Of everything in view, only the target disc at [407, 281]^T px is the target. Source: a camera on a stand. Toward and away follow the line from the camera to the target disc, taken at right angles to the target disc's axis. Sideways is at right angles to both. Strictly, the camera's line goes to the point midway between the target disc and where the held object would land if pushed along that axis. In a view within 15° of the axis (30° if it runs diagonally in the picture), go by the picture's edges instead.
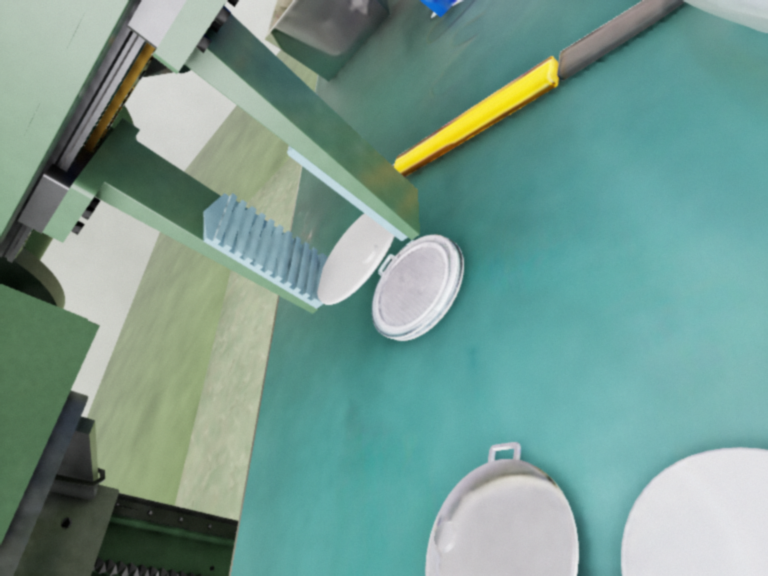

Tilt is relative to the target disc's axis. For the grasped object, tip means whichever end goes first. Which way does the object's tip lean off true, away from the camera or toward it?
Toward
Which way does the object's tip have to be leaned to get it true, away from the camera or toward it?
Away
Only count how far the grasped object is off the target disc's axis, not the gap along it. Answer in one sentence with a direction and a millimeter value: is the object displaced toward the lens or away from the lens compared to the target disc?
It is displaced 4.1 mm away from the lens.
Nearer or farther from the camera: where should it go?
nearer
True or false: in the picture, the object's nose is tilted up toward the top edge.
False
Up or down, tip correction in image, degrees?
Up 3°
